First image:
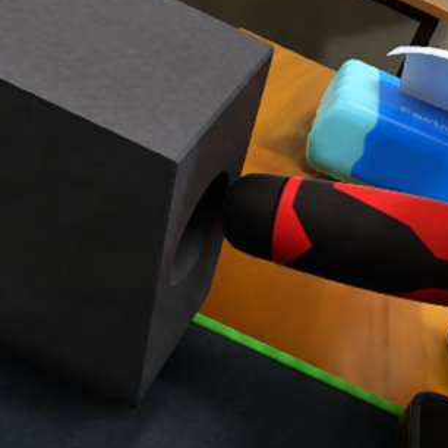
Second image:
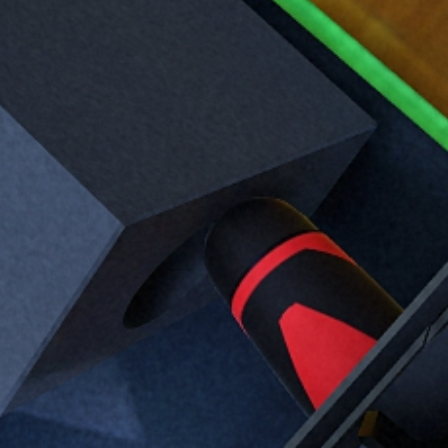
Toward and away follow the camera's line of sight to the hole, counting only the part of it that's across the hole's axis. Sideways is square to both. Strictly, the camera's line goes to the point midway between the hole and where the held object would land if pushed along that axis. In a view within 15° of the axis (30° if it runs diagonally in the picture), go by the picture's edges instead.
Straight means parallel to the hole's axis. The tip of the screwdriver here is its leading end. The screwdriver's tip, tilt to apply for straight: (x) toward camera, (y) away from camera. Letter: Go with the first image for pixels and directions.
x

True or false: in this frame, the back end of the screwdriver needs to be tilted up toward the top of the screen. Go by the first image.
False

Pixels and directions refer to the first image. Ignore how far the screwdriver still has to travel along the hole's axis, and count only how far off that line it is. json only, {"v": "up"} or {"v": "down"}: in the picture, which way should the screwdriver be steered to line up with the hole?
{"v": "down"}

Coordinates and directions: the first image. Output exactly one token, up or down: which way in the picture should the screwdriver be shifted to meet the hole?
down

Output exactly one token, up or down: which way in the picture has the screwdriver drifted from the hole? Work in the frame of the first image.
up

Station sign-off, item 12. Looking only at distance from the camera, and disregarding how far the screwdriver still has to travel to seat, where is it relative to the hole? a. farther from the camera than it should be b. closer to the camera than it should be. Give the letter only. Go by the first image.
a
